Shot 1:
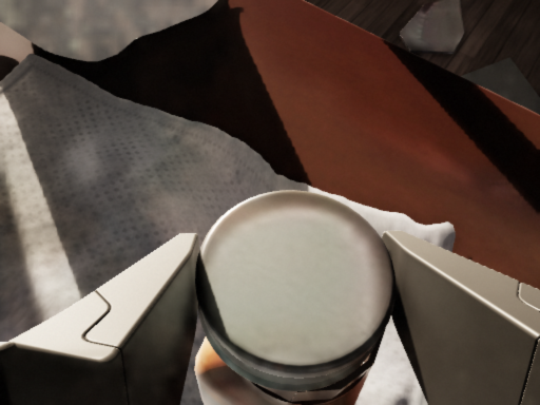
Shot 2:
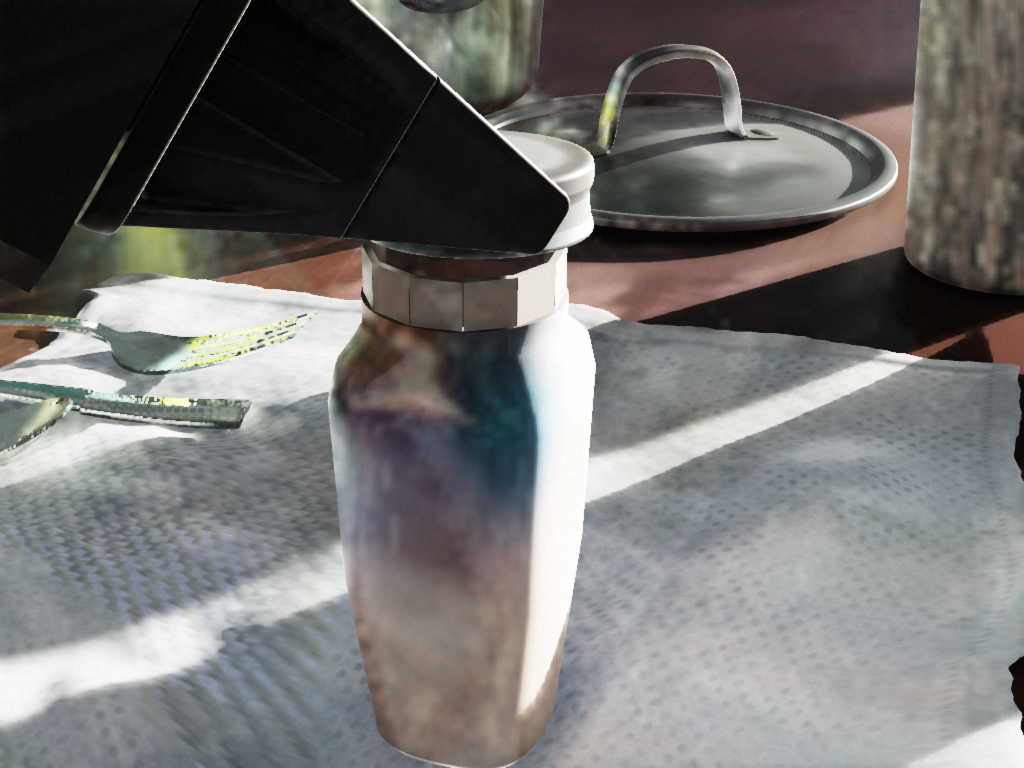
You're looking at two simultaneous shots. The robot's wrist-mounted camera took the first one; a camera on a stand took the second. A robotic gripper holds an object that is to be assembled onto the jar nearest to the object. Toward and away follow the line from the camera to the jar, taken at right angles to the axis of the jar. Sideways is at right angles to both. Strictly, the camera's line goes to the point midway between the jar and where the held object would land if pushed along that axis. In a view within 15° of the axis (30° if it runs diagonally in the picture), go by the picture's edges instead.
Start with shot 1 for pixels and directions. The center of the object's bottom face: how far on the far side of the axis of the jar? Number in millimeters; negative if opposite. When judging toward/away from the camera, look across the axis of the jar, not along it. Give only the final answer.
+0.8

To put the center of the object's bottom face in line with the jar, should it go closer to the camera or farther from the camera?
Closer

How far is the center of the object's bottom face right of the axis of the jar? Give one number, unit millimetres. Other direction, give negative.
-4.9

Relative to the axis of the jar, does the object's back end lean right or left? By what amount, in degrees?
4 deg left

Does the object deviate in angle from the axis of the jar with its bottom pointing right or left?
Right

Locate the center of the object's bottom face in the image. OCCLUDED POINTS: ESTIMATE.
[291, 295]

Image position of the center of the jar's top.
[308, 310]

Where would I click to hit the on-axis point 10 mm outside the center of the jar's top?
[316, 292]

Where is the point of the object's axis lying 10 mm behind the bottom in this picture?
[295, 275]

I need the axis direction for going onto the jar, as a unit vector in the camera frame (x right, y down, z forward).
[-0.11, 0.56, 0.82]

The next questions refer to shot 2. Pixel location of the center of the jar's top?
[464, 244]

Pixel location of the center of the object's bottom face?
[475, 225]

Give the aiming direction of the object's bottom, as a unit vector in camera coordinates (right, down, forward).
[-0.01, 0.93, 0.37]

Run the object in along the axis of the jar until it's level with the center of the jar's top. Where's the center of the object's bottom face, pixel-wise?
[475, 235]

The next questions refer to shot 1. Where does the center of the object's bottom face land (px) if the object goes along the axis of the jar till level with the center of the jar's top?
[289, 298]

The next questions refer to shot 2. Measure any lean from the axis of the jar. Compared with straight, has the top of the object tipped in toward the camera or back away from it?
It has tipped 4 degrees back away from the camera.

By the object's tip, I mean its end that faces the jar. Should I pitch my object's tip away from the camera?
Yes.
